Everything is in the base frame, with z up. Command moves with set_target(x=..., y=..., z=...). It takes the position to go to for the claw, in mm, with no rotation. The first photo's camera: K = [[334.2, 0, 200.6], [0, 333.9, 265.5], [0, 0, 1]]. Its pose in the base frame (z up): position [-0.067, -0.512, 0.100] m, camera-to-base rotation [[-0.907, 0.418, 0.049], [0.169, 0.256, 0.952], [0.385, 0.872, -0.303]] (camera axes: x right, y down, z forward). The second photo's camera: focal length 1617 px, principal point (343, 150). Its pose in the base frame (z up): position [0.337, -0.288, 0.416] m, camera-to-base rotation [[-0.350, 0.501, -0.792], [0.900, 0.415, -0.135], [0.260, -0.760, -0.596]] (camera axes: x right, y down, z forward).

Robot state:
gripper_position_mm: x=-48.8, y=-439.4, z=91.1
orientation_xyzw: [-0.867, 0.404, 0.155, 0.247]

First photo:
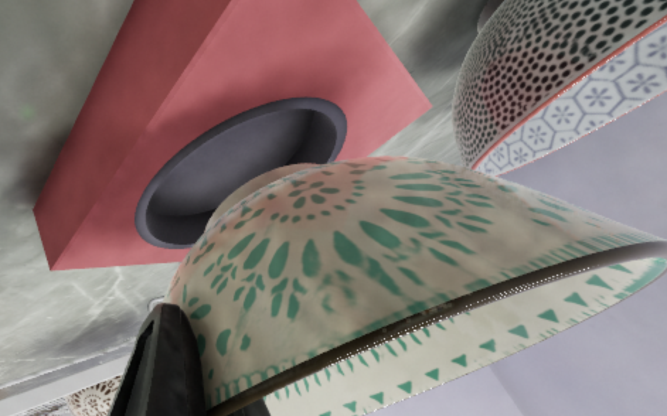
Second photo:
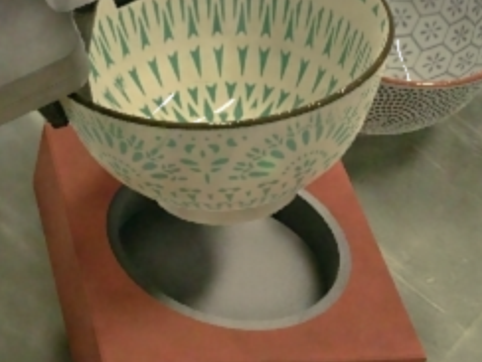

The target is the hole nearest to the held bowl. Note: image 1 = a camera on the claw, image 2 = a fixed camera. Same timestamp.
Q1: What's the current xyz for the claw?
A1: x=-48.8, y=-439.4, z=91.1
